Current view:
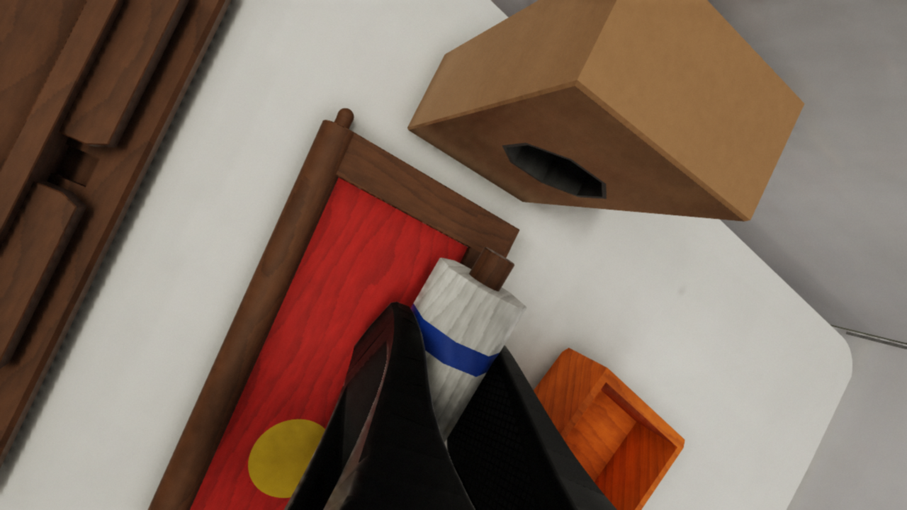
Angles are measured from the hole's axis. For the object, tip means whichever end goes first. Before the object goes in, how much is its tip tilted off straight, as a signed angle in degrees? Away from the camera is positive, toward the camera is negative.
-9°

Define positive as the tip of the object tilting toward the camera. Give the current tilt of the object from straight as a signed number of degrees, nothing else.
9

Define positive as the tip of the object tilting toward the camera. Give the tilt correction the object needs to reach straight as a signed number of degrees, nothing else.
-9

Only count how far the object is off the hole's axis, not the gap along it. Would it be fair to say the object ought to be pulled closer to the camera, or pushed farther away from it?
pushed

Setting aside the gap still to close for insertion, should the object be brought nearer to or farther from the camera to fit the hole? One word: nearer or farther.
farther

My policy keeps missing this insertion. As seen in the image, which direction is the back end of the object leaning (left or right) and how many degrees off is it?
Left, 5 degrees

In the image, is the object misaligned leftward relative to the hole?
Yes

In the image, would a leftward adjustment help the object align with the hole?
No

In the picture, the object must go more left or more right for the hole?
More right
